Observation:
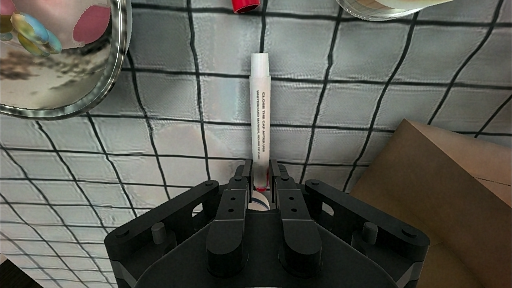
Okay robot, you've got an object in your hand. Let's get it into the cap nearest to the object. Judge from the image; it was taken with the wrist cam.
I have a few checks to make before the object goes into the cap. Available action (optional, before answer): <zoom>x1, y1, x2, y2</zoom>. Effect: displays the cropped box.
<zoom>160, 0, 340, 180</zoom>
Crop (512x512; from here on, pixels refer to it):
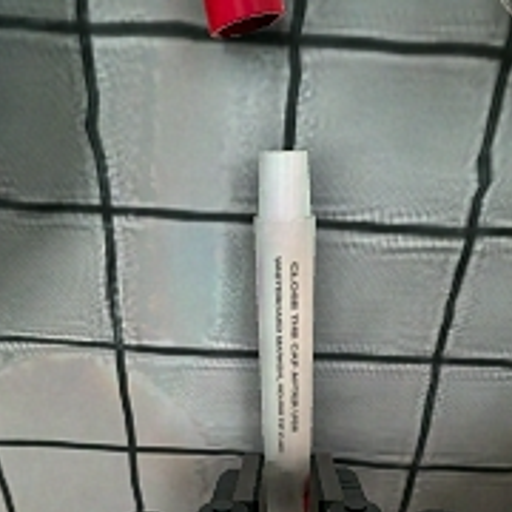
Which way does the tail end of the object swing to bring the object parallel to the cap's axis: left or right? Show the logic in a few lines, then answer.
Leading end at (283, 151)
50 mm back along its center line: (286, 351)
If it were straight, that would be at (323, 347)
The difference has a component of 37.1 px left
At about 3.57 px/mm, that's 37.1 / 3.57 = 10.4 mm
Its tail end leans asin(10.4 / 50) = 12° that way, so its leading end points right
So: Right
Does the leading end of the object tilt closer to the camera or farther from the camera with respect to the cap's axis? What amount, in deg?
0°
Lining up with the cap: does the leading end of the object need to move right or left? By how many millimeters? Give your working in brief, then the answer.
Leading end at (283, 151), cap at (247, 25)
Gap along the axis ≈ 24.3 mm
Pushed straight in, it lands at (258, 22)
Its miss has a component of 10.7 px right
Scale that way ≈ 4.86 px/mm
Offset = 10.7 / 4.86 = 2.2 mm
So: 2.2 mm left
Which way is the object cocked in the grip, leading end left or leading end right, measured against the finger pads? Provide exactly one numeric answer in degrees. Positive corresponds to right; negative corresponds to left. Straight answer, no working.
0
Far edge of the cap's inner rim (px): (249, 31)
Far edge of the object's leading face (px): (283, 150)
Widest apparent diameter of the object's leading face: 48 px
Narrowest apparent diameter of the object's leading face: 1 px
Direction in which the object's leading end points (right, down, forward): [-0.02, -0.87, -0.49]
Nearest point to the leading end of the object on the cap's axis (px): (274, 153)
